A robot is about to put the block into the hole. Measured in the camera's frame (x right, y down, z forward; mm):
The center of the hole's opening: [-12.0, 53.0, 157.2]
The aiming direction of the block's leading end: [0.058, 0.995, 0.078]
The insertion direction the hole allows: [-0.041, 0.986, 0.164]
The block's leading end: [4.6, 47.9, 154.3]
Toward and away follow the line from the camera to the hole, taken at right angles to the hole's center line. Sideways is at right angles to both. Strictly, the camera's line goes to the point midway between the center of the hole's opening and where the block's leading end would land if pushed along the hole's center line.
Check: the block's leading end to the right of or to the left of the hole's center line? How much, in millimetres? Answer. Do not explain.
Right, 16.4 mm

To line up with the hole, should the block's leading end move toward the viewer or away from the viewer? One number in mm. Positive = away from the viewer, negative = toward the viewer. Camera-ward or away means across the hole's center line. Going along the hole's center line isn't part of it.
+2.1

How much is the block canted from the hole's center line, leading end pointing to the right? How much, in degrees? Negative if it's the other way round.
+6

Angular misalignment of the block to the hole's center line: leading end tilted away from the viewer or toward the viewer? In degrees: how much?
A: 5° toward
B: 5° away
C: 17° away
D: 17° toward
A
